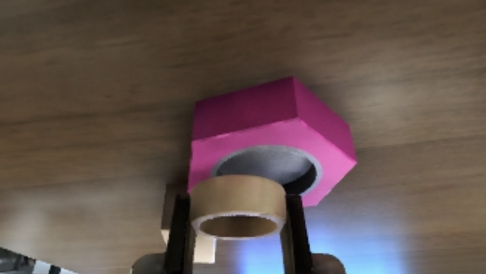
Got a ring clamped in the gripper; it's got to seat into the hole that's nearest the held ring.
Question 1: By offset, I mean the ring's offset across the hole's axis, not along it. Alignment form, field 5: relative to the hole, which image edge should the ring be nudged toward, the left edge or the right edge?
Right edge

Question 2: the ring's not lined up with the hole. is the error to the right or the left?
to the left

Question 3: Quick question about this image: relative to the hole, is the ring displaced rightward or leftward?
It's displaced leftward.

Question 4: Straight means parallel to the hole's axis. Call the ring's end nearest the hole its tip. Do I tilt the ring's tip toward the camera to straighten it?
No.

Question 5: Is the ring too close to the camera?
No.
